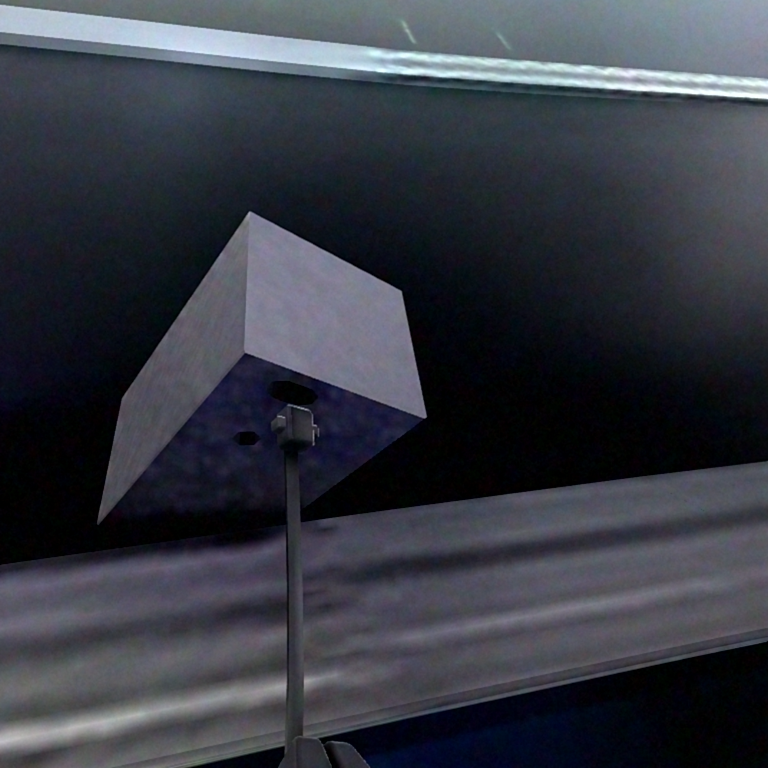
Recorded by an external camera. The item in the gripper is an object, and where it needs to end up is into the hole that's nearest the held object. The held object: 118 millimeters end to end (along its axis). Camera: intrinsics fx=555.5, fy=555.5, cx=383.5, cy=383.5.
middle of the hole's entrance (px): (291, 393)
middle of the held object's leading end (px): (294, 410)
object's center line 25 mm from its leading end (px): (293, 514)
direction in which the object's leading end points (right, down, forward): [-0.08, -0.82, 0.57]
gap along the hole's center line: 6 mm
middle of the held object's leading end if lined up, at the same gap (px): (292, 414)
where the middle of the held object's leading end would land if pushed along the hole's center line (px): (294, 390)
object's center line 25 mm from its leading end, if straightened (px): (297, 512)
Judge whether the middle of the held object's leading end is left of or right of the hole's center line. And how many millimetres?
1 mm right
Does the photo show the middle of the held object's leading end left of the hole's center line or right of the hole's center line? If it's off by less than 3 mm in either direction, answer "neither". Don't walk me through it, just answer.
neither
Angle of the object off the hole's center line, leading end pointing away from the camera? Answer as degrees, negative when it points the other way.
-2
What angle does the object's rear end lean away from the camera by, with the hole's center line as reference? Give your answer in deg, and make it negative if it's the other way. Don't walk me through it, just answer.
2
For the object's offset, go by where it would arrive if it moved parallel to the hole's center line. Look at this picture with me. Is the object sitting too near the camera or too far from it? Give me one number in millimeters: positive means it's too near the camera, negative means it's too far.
+1 mm
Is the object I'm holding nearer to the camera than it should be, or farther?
It's nearer than it should be.
